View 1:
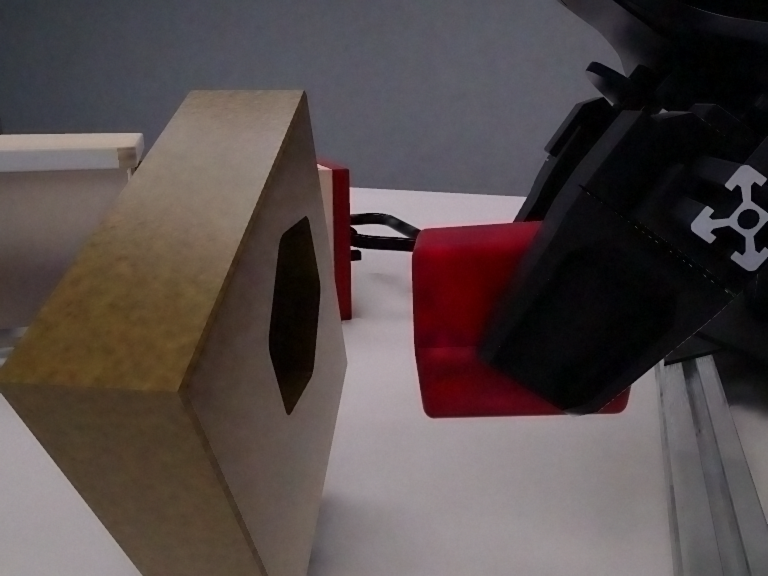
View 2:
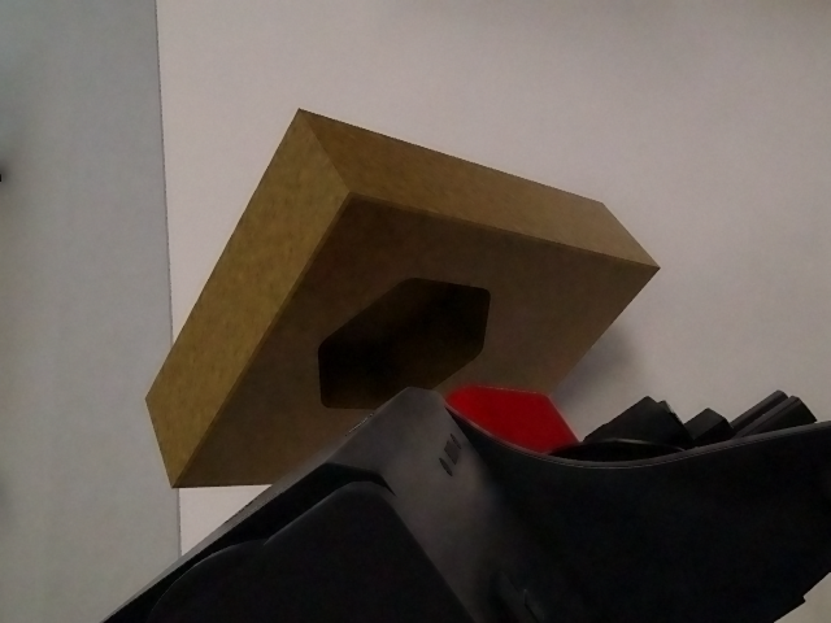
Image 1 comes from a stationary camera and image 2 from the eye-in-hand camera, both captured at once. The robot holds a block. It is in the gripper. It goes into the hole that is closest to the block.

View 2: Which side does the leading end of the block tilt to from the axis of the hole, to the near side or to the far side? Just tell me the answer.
Far side
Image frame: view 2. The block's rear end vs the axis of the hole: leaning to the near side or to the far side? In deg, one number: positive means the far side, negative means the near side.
-5
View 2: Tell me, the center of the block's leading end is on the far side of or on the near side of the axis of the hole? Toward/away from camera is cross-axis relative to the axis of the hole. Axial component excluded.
Far side
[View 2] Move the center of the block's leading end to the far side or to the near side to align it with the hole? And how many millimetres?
Near side, 0.8 mm
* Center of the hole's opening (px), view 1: [298, 312]
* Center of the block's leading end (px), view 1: [420, 321]
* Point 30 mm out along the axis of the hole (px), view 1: [428, 318]
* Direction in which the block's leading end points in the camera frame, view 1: [-0.99, 0.05, 0.13]
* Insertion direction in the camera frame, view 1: [-0.99, -0.03, 0.12]
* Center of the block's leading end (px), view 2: [460, 449]
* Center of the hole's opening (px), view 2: [405, 349]
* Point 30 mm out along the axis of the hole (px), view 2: [465, 453]
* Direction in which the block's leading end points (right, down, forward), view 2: [-0.39, -0.64, 0.66]
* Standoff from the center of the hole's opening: 28.1 mm
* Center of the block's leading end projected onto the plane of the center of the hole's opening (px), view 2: [405, 352]
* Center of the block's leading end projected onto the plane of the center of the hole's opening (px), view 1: [297, 316]
